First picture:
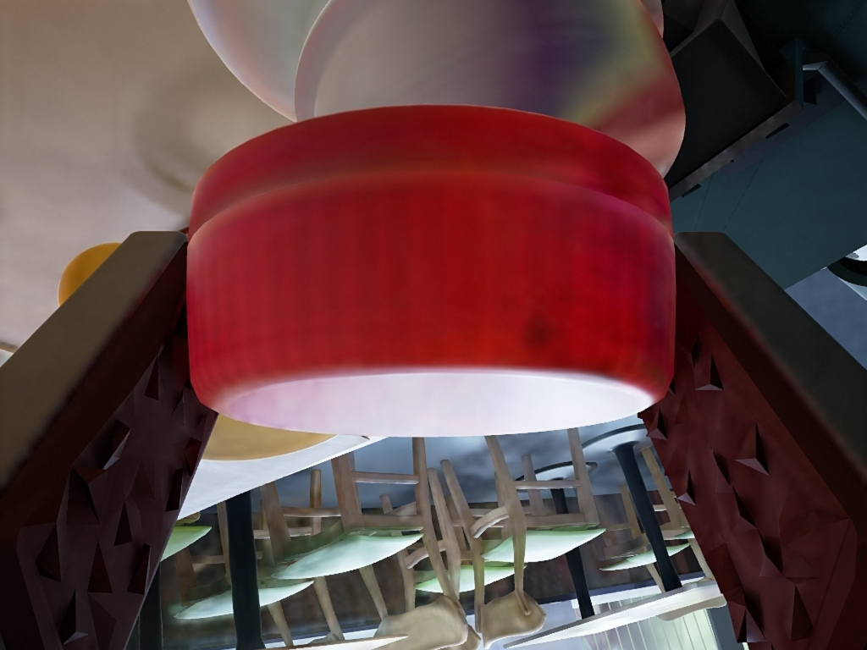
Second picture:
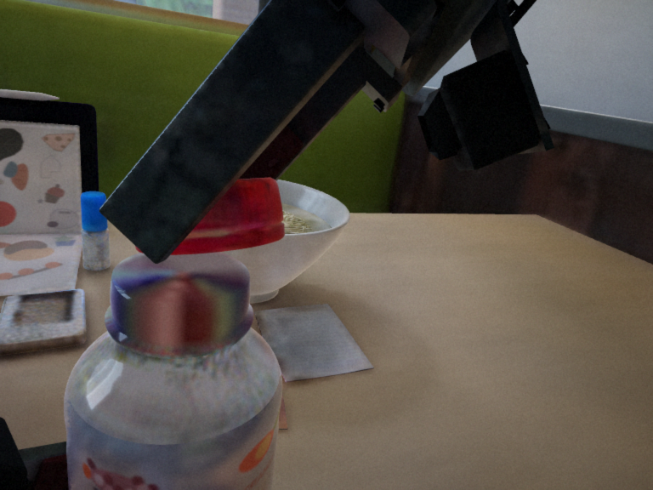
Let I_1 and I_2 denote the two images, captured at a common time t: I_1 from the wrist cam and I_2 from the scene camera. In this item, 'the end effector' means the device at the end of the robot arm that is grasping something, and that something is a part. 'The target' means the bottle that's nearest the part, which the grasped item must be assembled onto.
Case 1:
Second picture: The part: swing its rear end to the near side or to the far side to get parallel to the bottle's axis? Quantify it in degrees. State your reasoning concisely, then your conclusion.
Leading end at (213, 241)
10 mm back along its center line: (209, 206)
If it were straight, that would be at (214, 208)
The difference has a component of 2.8 px to the far side
At about 1.1 px/mm, that's 2.8 / 1.1 = 2.5 mm
Its rear end leans asin(2.5 / 10) = 14° that way, so its leading end points to the near side
Final answer: 14° to the near side
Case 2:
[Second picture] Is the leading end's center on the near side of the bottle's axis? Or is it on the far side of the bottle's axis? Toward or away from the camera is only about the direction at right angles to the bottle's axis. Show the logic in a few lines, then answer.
The second picture: leading end at (213, 241), bottle at (183, 272)
The first picture: leading end at (430, 222), bottle at (510, 182)
Let g be the gap along the axis, d the offset away from the second picture's camera, and s the offset to the right in the second picture
s ≈ 7.6 mm
In the second picture it looks 8.8 mm out along the axis: 0.9 g + 0.43 d - 0.01 s = 8.8
In the first picture it looks -7.8 mm across the axis (right is positive): -1.0 d - 0.07 s = -7.8
Solving: g = 6.4 mm, d = 7.3 mm
Final answer: far side
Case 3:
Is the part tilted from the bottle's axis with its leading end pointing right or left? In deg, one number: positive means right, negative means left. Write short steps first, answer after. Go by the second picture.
Leading end at (213, 241)
10 mm back along its center line: (209, 206)
If it were straight, that would be at (214, 208)
The difference has a component of 5.1 px left
At about 3.68 px/mm, that's 5.1 / 3.68 = 1.4 mm
Its rear end leans asin(1.4 / 10) = 8° that way, so its leading end points right
Final answer: +8
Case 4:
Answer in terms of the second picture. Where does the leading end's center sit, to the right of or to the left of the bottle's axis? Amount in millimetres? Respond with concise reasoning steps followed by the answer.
Leading end at (213, 241), bottle at (183, 272)
Gap along the axis ≈ 6.3 mm
Pushed straight on, it lands at (212, 261)
Its miss has a component of 27.8 px right
Scale that way ≈ 3.68 px/mm
Offset = 27.8 / 3.68 = 7.6 mm
Final answer: 7.6 mm right
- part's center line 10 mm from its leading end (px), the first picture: (431, 330)
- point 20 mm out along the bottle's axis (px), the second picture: (185, 202)
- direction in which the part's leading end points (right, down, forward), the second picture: [0.06, 0.99, 0.16]
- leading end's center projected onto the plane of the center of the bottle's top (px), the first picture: (416, 167)
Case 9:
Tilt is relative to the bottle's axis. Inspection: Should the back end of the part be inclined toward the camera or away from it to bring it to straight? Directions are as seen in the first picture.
The back end should be inclined 10° toward the camera.
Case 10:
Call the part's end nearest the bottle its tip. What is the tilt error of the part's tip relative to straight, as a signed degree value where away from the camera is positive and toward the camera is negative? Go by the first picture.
-10°
